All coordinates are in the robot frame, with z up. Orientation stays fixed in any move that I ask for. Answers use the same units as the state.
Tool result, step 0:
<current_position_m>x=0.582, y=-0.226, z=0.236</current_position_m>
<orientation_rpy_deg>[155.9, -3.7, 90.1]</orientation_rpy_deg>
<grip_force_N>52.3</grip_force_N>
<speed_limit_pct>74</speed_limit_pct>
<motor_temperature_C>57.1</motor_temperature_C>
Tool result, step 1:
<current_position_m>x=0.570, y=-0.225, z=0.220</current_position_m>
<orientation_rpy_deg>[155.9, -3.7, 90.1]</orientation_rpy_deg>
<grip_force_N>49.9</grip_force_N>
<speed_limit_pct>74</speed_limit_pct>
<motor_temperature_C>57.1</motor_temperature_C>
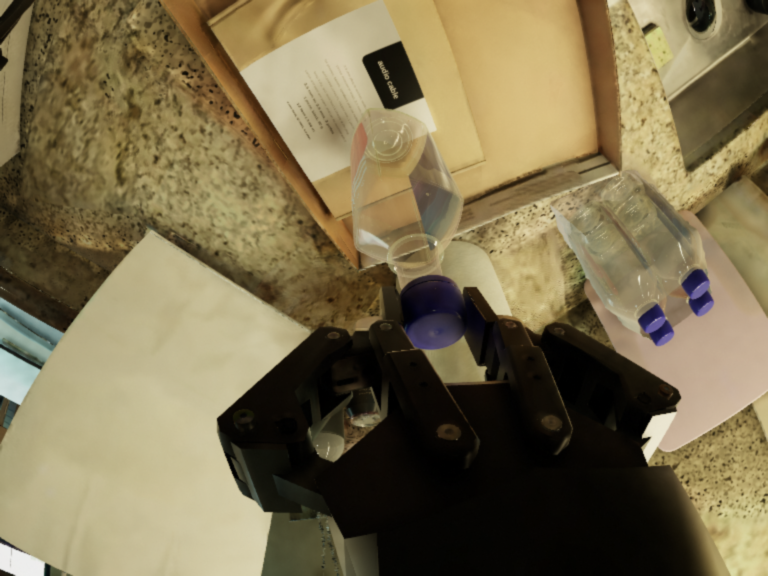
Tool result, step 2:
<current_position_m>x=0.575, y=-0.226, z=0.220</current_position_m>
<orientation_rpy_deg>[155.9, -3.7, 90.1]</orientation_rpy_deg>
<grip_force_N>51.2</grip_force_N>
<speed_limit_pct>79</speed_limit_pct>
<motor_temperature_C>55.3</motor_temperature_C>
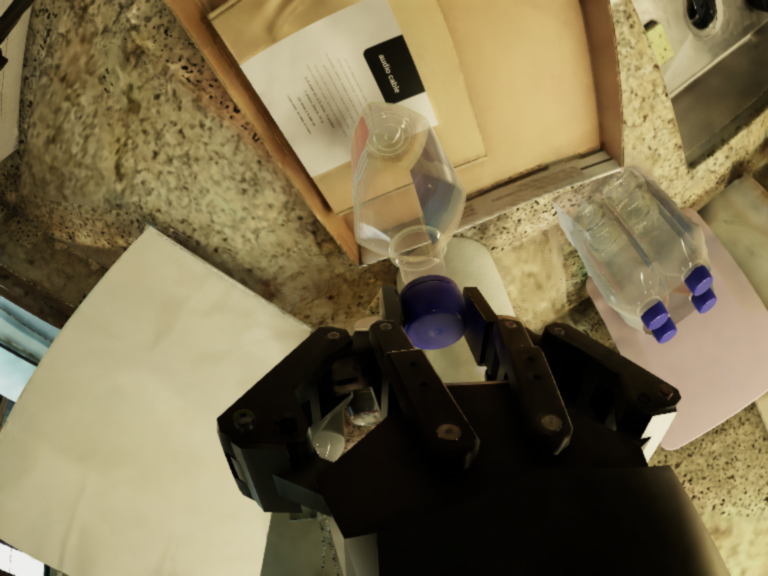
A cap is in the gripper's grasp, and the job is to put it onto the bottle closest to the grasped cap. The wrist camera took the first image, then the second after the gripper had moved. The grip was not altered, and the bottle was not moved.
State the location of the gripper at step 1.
x=0.570, y=-0.225, z=0.220

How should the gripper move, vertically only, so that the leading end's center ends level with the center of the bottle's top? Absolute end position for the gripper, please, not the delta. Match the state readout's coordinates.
x=0.575, y=-0.226, z=0.205

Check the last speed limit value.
79%
